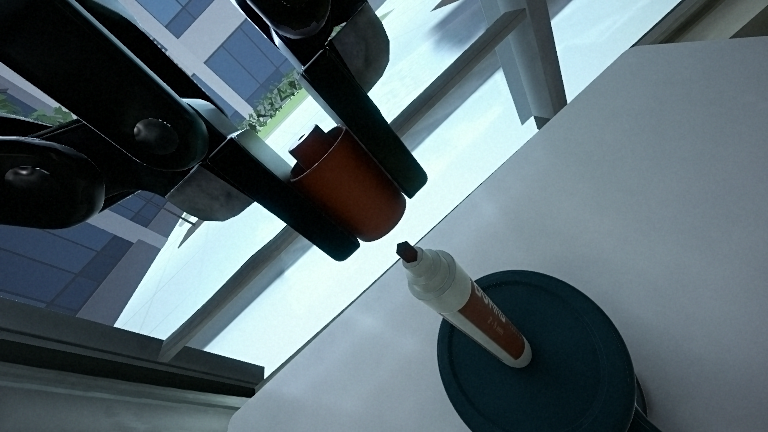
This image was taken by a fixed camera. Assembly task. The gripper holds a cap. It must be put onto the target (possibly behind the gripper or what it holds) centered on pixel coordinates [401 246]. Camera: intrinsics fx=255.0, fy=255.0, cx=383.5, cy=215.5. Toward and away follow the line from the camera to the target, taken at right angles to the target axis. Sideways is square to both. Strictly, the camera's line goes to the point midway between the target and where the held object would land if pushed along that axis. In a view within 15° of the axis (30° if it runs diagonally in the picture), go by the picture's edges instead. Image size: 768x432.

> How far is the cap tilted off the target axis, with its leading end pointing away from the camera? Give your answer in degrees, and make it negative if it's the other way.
-3
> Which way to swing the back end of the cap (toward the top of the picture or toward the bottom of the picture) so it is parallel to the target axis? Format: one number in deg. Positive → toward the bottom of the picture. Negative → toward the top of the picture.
1
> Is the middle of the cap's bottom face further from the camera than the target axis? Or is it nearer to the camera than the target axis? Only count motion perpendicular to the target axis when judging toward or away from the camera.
further
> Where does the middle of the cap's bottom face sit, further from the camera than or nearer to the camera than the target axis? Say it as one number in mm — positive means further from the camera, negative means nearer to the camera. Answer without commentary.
7.4
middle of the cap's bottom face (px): (380, 216)
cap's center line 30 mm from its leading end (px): (302, 137)
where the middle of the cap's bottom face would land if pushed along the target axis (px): (394, 229)
